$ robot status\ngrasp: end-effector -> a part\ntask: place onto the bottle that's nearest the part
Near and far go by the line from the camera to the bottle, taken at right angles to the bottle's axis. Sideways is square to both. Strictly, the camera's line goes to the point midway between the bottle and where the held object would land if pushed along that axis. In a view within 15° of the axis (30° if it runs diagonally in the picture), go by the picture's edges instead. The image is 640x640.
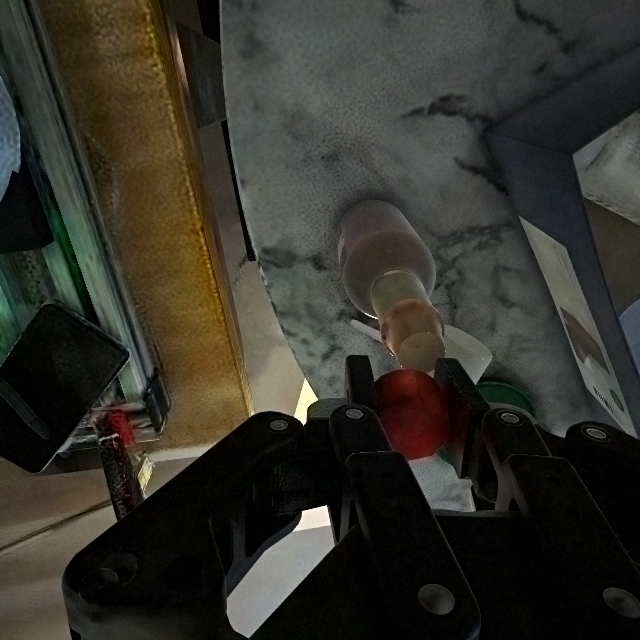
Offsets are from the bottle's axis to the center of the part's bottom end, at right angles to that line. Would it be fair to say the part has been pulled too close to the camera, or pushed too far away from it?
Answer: pulled

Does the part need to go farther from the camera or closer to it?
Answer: Farther from the camera, by 4.9 mm.

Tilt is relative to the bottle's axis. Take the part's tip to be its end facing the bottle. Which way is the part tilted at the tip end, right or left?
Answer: Right

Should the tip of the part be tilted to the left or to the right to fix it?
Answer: The tip should be tilted to the left.

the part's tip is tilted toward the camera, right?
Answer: yes

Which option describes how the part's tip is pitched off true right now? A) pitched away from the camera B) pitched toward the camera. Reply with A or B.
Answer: B

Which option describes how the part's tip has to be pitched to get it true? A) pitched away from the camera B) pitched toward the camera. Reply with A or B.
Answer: A

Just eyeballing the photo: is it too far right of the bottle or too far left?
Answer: It's too far left.

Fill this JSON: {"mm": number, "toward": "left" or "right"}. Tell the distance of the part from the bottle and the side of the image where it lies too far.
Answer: {"mm": 11.2, "toward": "left"}

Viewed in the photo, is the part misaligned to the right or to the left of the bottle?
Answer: Left
